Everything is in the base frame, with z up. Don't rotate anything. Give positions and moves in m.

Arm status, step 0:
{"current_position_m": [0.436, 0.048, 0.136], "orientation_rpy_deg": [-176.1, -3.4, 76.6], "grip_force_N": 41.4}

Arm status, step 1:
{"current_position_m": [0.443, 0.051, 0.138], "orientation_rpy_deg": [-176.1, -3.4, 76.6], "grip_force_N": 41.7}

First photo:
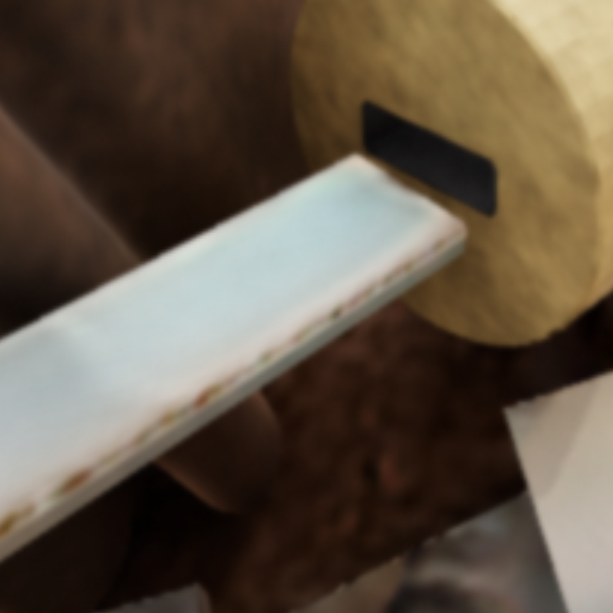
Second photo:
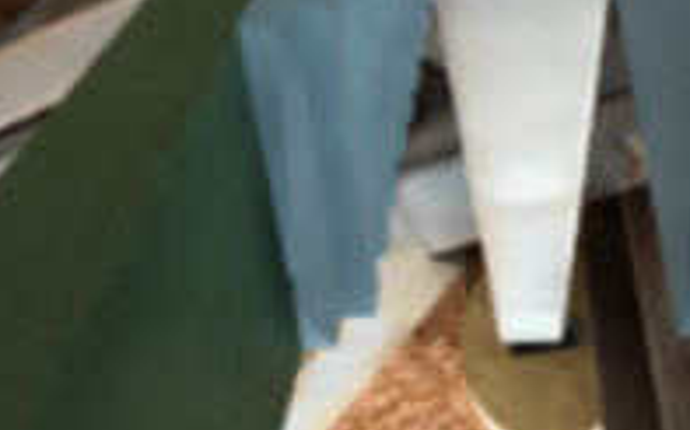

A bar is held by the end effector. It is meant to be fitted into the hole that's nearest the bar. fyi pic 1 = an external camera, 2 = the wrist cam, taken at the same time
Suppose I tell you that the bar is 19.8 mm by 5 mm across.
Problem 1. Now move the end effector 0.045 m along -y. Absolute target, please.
[0.443, 0.006, 0.138]
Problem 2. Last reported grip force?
41.7 N
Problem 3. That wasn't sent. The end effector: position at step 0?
[0.436, 0.048, 0.136]
